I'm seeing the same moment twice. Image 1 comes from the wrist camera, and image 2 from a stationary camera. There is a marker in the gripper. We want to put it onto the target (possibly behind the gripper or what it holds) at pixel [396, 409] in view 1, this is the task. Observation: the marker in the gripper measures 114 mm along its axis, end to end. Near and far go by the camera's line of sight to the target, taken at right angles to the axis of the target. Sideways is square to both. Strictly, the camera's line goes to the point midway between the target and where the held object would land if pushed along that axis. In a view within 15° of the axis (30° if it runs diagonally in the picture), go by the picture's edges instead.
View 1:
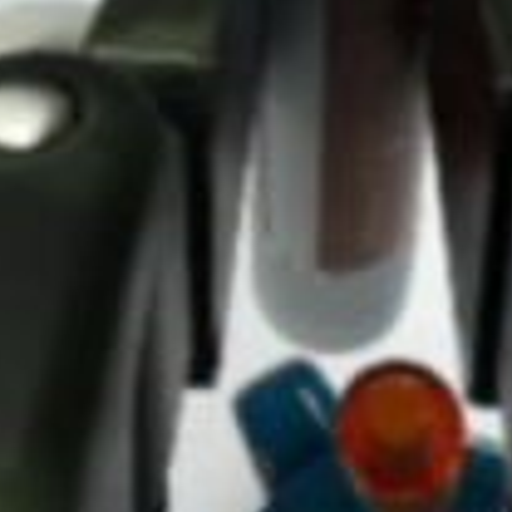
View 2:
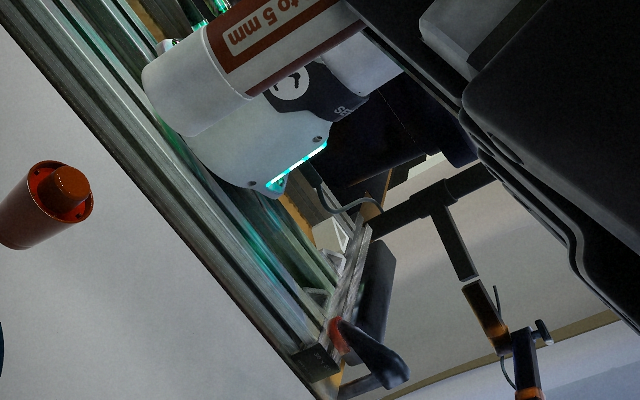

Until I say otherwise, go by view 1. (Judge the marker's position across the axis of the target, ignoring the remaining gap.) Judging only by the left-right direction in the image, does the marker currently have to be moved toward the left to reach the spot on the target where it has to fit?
No

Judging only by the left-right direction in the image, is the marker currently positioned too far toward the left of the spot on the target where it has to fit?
Yes

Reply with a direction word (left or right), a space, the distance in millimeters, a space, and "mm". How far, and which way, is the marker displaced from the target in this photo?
left 5.3 mm

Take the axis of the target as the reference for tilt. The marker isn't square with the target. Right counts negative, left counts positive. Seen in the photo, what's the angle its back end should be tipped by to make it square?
7°

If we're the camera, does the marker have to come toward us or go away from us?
away from us
